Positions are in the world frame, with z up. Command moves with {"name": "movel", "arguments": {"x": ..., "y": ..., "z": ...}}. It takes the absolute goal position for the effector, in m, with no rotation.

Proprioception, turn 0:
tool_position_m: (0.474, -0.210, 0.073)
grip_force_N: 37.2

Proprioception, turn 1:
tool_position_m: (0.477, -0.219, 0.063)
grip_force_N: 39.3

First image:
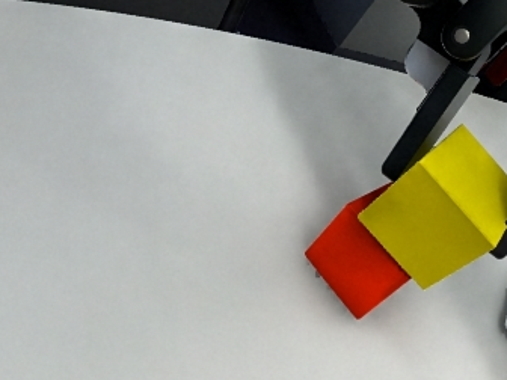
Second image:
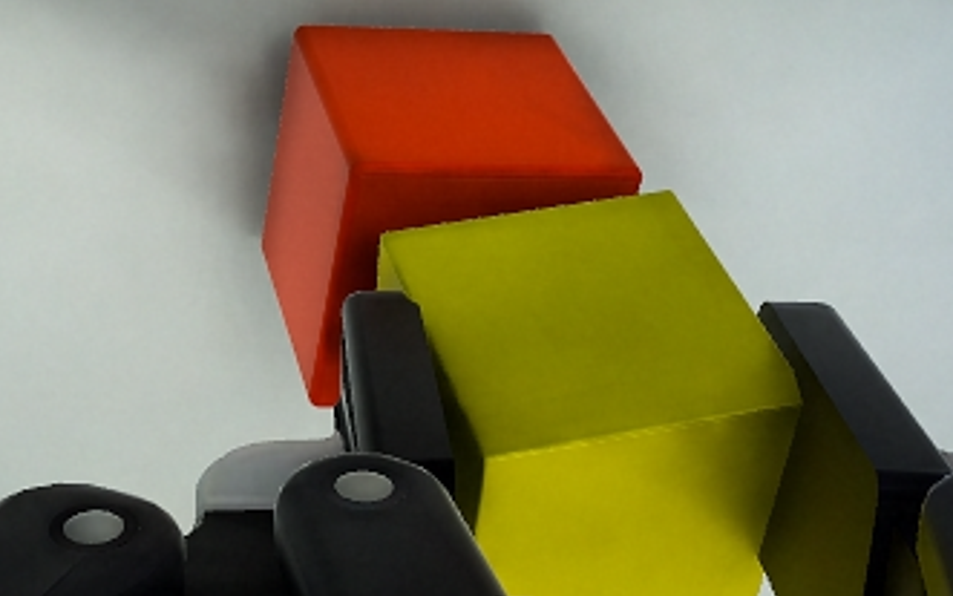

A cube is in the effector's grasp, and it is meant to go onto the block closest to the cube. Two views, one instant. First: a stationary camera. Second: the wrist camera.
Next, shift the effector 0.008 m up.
{"name": "movel", "arguments": {"x": 0.477, "y": -0.219, "z": 0.071}}
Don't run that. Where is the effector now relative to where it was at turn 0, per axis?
(0.003, -0.009, -0.010)
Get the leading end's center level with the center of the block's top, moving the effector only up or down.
{"name": "movel", "arguments": {"x": 0.477, "y": -0.219, "z": 0.060}}
